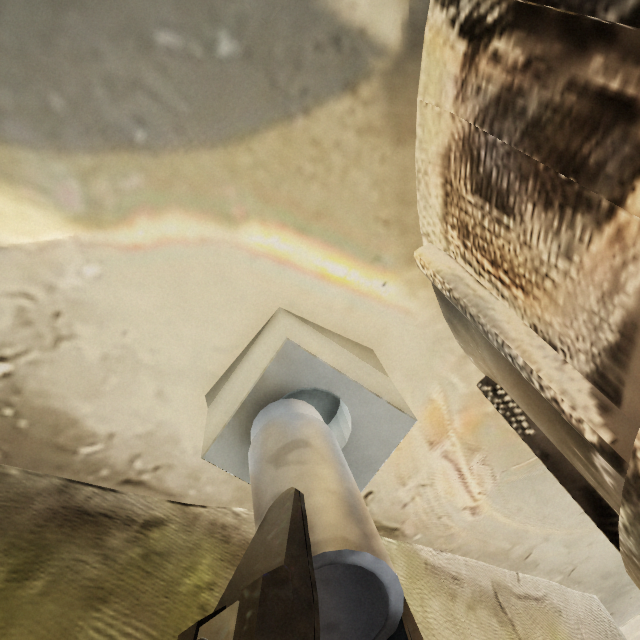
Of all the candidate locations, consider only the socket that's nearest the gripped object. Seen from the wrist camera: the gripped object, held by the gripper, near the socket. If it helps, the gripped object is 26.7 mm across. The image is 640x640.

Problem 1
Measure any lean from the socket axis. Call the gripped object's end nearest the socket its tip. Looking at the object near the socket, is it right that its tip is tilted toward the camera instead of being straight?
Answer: No
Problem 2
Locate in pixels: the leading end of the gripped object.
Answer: (287, 433)
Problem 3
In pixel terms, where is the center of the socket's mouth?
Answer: (308, 427)
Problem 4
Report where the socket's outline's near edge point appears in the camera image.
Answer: (301, 388)
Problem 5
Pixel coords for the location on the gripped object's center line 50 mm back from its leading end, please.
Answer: (312, 524)
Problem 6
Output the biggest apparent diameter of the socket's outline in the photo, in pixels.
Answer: 86 px
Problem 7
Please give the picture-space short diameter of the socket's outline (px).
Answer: 77 px
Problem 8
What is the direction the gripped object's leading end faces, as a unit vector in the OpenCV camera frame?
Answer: [-0.17, -0.24, 0.96]
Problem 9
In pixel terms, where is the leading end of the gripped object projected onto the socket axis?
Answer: (309, 431)
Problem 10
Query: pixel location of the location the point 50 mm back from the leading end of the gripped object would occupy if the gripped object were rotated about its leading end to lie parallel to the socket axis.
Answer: (303, 532)
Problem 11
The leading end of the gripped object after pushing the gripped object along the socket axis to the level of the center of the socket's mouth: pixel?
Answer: (287, 429)
